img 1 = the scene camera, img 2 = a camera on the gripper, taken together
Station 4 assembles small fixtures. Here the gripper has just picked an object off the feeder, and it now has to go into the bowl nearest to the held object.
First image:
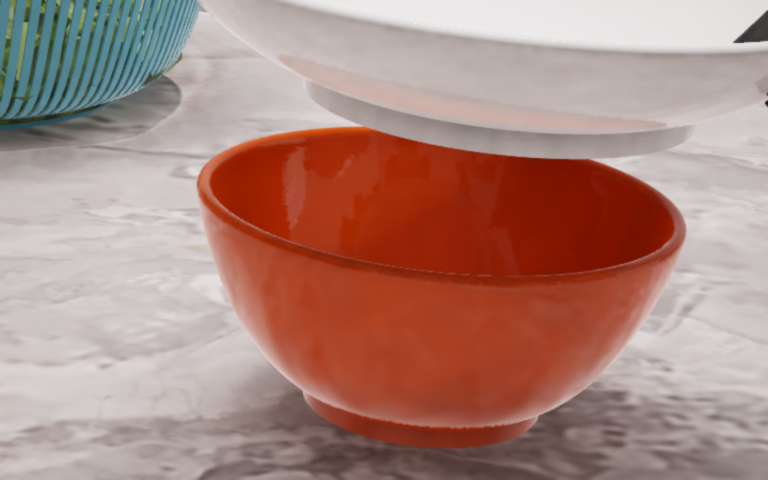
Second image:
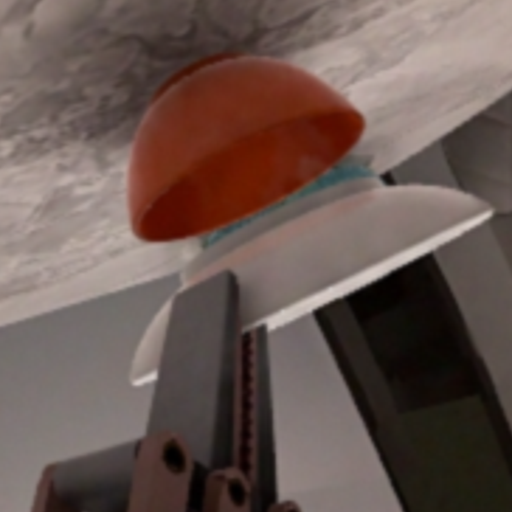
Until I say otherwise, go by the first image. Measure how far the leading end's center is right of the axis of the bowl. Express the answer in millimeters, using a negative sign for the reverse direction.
10.6

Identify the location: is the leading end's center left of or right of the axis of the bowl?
Right

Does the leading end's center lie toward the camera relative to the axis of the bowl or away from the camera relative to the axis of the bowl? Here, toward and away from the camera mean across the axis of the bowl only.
Toward

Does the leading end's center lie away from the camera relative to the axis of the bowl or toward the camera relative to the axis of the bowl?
Toward

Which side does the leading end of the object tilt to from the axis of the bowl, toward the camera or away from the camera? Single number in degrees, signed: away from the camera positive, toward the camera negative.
0

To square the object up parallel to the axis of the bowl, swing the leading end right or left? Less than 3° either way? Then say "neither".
neither
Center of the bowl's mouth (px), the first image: (442, 194)
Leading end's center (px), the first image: (499, 101)
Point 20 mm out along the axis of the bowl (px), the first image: (450, 112)
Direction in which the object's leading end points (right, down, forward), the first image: [-0.10, 0.94, 0.32]
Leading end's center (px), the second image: (281, 231)
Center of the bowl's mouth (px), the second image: (252, 183)
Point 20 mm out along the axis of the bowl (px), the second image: (272, 223)
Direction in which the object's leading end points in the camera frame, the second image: [-0.41, -0.89, 0.19]
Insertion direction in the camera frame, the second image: [-0.41, -0.89, 0.19]
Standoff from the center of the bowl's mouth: 28.7 mm
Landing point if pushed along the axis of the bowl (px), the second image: (250, 169)
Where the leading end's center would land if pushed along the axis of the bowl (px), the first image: (485, 223)
